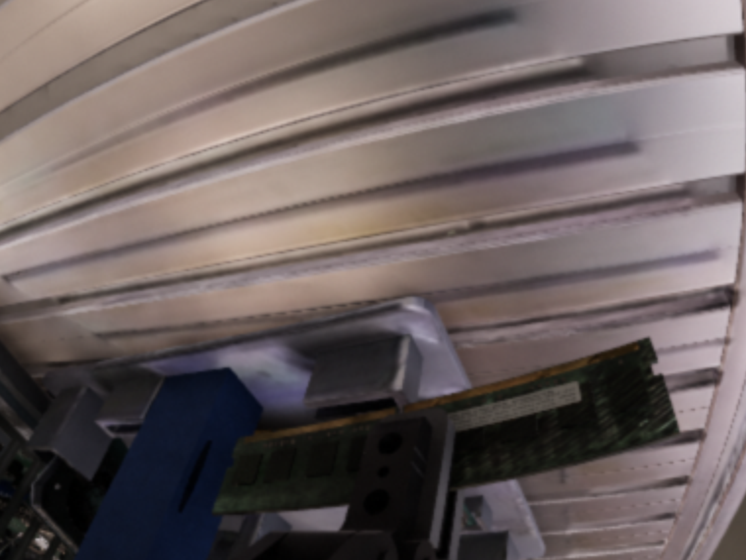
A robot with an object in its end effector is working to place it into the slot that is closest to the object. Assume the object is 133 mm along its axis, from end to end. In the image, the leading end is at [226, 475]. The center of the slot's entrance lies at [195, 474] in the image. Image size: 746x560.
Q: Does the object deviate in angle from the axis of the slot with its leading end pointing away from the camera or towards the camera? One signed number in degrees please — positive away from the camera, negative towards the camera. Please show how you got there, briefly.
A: If it were straight, the object would be seen about 50° from end-on
It's seen about 48° from end-on
Its tail end leans 50 - 48 = 2° towards the camera, so its leading end points away from the camera
Answer: +2
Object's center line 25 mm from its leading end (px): [287, 467]
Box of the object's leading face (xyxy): [211, 437, 240, 515]
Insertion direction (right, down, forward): [-0.87, 0.23, 0.44]
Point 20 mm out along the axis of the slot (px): [240, 474]
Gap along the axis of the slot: 14.1 mm
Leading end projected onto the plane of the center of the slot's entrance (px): [195, 475]
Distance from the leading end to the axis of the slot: 0.4 mm
